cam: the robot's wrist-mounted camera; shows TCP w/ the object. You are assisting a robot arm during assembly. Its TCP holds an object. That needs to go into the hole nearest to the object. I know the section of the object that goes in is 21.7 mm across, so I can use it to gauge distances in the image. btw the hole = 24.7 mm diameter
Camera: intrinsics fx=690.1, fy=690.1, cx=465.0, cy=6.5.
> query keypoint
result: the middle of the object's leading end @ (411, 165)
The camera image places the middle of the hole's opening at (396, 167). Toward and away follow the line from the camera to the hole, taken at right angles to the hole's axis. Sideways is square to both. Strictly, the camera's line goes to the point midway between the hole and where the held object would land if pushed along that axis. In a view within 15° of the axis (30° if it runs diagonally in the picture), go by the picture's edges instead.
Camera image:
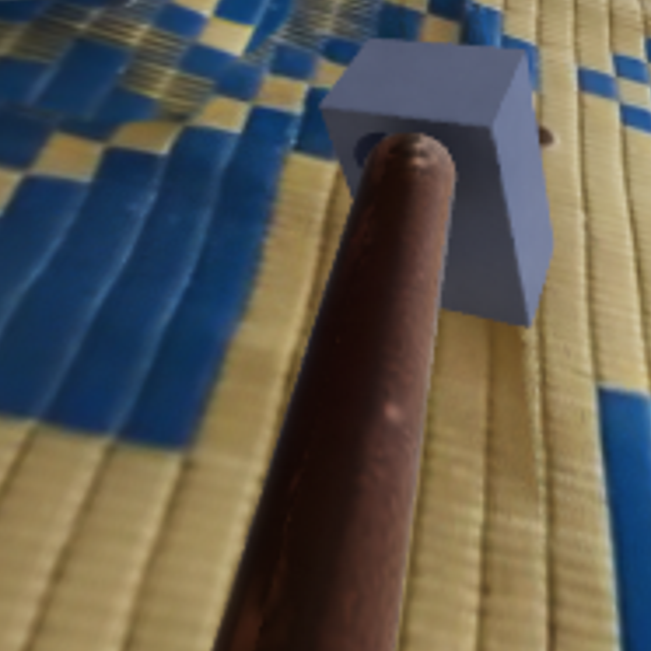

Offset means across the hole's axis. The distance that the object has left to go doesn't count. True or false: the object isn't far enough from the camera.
True
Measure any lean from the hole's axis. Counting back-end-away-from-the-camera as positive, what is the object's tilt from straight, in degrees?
-13 degrees
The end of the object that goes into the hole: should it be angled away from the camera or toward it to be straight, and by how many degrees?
Toward the camera, 13°
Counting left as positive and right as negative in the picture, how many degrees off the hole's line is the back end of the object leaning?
-11°
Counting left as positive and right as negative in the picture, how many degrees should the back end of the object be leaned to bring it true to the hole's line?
11°
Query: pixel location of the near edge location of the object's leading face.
(427, 133)
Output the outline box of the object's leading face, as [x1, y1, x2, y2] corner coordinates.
[368, 130, 455, 198]
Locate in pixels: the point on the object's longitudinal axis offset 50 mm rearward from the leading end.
(370, 354)
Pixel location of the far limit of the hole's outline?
(383, 191)
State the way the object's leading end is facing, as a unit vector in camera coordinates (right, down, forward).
[0.08, -0.45, 0.89]
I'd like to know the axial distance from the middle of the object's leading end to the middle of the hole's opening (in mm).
10.2 mm
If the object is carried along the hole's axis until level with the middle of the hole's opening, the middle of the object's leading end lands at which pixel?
(427, 136)
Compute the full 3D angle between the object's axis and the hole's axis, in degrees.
17°
